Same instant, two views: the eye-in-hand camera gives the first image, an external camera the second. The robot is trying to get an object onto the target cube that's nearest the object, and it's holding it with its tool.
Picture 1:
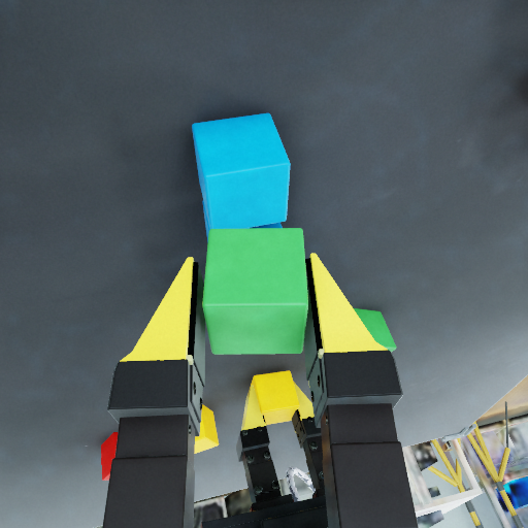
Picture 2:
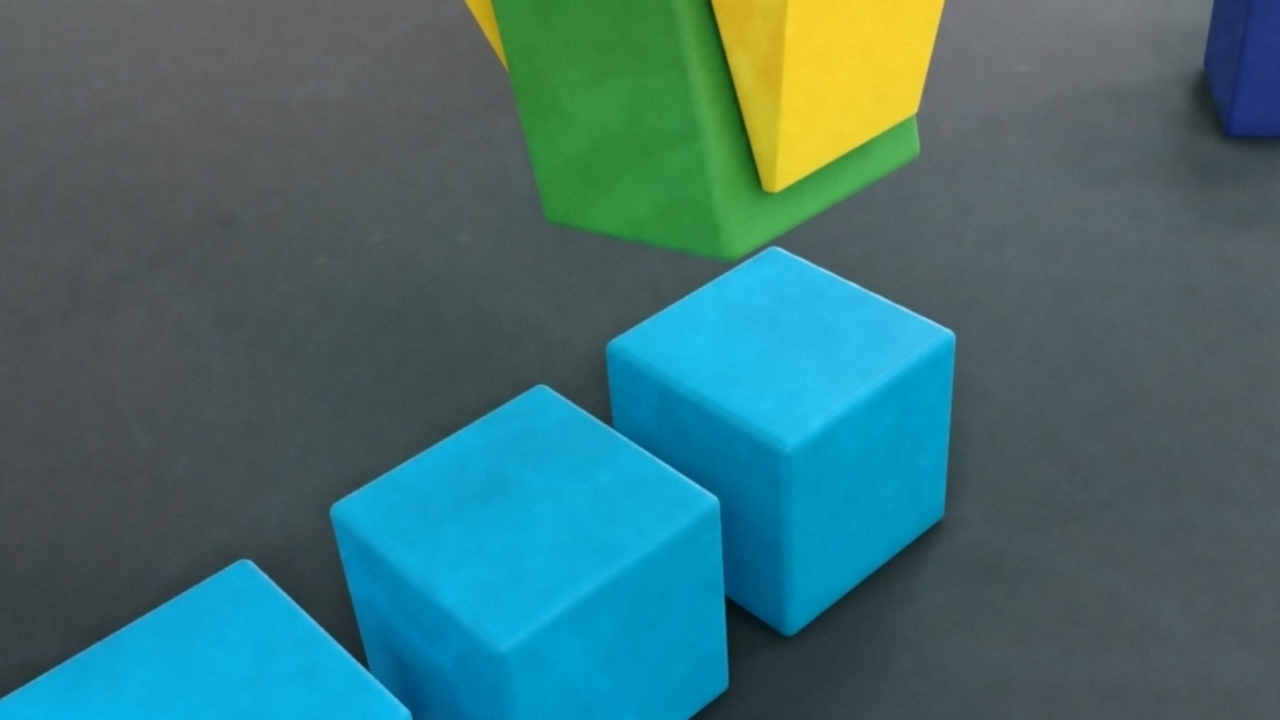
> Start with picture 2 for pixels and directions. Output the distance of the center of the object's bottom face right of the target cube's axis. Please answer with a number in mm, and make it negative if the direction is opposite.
-5
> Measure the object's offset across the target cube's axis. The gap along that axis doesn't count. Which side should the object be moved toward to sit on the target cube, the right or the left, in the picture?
right
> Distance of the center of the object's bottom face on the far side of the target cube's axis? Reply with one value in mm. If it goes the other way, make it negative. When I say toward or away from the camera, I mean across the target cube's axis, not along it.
-2
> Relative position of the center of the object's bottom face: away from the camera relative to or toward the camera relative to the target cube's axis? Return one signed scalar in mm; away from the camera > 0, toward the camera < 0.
-2
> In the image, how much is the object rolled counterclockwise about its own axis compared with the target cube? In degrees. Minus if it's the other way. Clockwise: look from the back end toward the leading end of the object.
+1
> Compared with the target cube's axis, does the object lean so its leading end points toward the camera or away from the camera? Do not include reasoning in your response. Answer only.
toward
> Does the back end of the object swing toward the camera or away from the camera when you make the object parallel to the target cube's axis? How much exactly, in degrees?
10 degrees toward
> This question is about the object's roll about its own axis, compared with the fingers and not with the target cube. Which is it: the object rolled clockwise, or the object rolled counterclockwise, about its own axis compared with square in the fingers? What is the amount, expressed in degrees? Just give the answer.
0 degrees
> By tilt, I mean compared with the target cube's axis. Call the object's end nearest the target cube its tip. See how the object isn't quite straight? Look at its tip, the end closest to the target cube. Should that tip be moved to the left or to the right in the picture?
Left
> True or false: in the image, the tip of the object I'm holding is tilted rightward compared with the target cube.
True
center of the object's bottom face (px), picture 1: [256, 256]
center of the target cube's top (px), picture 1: [249, 201]
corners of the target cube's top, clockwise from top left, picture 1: [203, 176], [291, 163], [287, 222], [210, 235]
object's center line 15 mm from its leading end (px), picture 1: [256, 292]
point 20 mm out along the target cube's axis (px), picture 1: [261, 243]
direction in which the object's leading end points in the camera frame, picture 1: [-0.01, -0.79, 0.61]
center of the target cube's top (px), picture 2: [778, 336]
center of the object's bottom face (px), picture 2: [731, 192]
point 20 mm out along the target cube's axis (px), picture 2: [776, 189]
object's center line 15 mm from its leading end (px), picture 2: [705, 60]
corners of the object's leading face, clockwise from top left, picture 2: [543, 226], [730, 132], [925, 157], [731, 267]
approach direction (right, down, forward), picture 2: [0.07, 0.80, 0.59]
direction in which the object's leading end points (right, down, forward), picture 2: [0.21, 0.88, 0.42]
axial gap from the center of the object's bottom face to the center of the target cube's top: 21 mm
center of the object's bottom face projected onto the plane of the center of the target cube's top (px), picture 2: [737, 348]
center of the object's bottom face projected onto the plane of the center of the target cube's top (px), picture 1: [243, 212]
